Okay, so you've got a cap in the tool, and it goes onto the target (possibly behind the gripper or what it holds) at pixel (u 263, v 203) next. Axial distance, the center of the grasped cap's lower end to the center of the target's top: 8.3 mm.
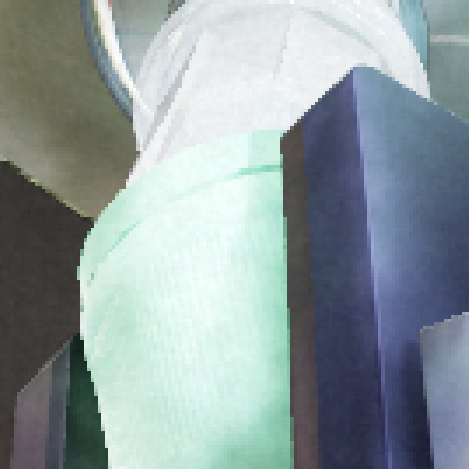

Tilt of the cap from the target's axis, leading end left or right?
left
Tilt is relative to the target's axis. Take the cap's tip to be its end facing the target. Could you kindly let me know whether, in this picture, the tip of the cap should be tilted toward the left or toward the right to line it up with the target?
The tip should be tilted toward the right.
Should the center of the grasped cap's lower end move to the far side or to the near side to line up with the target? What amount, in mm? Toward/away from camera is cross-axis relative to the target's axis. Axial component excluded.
0 mm
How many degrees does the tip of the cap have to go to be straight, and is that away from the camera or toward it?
25°, away from the camera
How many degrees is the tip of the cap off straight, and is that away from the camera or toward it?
25°, toward the camera
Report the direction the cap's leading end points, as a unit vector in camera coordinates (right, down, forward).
[-0.21, -0.67, 0.71]
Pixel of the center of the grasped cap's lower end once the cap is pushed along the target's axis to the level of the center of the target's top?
(262, 207)
